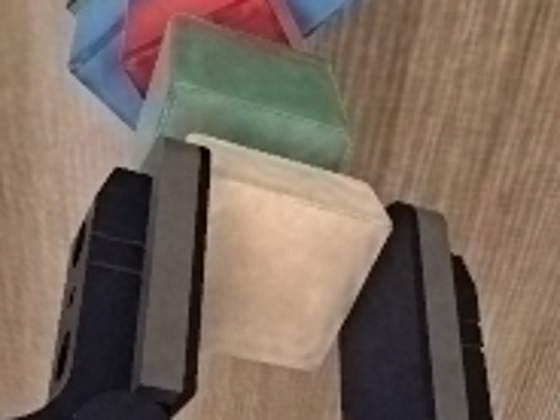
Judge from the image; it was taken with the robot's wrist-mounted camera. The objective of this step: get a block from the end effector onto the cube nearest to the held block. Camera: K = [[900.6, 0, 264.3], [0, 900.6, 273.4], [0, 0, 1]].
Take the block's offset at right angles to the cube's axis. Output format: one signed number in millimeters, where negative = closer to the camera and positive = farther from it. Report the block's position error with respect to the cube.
5.6
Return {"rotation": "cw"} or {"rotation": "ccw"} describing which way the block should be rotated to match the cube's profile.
{"rotation": "ccw"}
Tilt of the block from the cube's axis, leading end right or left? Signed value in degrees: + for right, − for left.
-7
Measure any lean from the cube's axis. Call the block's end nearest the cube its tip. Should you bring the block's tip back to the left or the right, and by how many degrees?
The right, 7°
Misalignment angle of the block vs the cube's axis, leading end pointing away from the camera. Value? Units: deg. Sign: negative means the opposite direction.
+5
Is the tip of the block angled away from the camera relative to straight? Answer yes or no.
yes
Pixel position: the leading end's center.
[247, 233]
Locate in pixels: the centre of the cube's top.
[236, 187]
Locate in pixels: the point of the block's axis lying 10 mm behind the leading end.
[258, 266]
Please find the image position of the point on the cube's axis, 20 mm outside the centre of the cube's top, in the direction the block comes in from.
[244, 263]
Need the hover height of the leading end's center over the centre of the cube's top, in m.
0.0051 m
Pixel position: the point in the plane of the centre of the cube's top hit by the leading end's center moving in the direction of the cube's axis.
[245, 215]
